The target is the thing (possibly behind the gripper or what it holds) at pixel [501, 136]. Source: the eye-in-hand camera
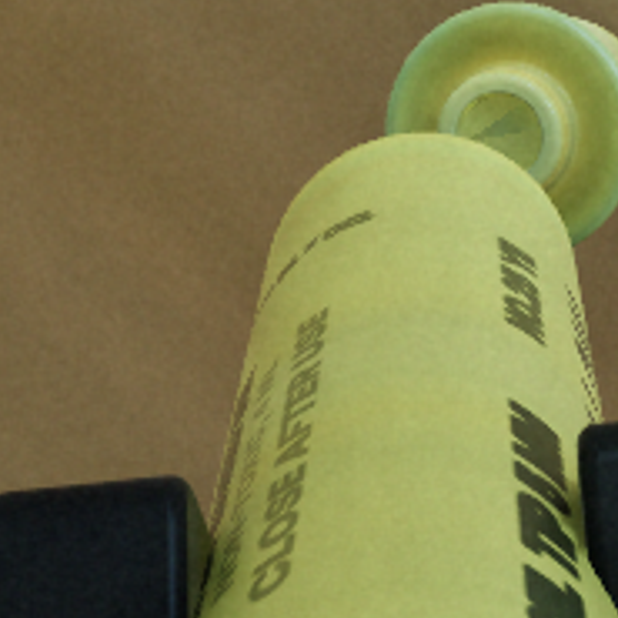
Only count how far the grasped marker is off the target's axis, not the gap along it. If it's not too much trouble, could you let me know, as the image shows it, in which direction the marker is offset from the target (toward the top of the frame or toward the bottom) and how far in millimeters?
Toward the bottom of the frame, 6.4 mm
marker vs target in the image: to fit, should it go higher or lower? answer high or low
high
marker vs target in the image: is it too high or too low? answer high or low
low
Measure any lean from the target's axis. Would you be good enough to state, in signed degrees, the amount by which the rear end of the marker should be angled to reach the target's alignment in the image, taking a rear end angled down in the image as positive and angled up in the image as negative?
-7°
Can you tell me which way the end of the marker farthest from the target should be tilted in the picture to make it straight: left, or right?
Left
